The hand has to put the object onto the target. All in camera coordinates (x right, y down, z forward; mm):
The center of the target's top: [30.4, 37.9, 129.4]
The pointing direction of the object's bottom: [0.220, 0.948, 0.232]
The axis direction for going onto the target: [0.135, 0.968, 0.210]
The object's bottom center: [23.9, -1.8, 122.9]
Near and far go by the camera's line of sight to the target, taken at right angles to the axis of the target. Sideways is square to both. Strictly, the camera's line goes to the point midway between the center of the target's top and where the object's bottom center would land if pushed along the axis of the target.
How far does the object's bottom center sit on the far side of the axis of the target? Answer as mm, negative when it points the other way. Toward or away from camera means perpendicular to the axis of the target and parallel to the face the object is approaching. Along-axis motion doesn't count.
1.9

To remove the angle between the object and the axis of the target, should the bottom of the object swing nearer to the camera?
yes

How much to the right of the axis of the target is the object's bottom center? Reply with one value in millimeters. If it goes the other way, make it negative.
-1.3

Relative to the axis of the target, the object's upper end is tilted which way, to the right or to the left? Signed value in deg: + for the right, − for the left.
-5
